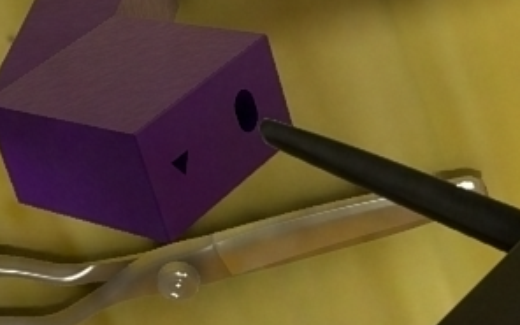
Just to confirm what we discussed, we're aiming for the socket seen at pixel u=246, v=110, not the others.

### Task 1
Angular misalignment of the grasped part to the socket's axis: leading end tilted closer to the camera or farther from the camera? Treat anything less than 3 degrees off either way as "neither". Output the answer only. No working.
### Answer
Farther
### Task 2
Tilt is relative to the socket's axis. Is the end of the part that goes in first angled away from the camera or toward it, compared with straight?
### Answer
away
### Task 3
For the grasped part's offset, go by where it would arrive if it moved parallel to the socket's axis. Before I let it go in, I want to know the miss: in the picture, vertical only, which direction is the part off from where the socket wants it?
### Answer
Down
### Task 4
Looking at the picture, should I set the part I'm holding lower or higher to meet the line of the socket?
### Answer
higher
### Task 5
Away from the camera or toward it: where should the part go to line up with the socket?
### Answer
Away from it
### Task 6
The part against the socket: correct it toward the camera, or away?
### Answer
away
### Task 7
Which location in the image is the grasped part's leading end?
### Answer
(262, 129)
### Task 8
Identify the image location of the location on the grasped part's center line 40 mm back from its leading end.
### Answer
(466, 211)
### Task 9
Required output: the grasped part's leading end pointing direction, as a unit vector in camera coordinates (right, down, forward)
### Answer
[-0.65, -0.14, 0.75]
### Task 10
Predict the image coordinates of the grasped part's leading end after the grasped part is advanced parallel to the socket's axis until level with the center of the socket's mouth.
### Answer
(167, 111)
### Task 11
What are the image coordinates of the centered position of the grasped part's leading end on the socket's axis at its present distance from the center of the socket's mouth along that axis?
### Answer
(340, 127)
